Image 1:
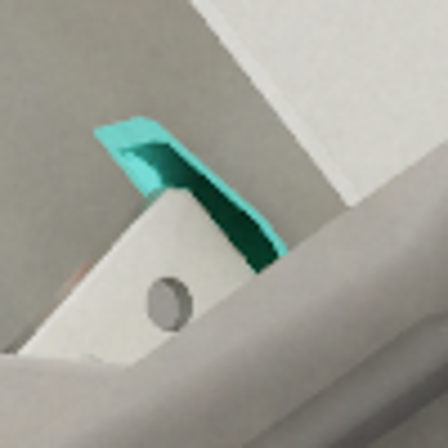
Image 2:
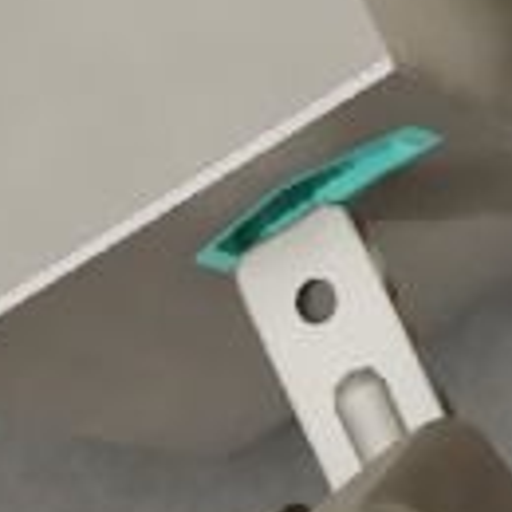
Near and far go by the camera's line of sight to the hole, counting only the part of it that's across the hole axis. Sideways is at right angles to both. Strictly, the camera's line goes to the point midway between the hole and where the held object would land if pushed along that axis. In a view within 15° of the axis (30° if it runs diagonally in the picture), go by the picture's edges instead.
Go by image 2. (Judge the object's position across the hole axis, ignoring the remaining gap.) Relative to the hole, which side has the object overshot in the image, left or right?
Left

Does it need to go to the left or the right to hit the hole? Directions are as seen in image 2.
right

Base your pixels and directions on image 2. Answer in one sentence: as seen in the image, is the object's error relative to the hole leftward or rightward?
Its error is leftward.

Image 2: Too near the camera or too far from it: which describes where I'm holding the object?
Too near the camera.

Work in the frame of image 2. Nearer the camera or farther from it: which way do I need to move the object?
Farther from it.

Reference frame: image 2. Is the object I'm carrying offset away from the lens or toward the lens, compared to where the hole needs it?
It's offset toward the lens.
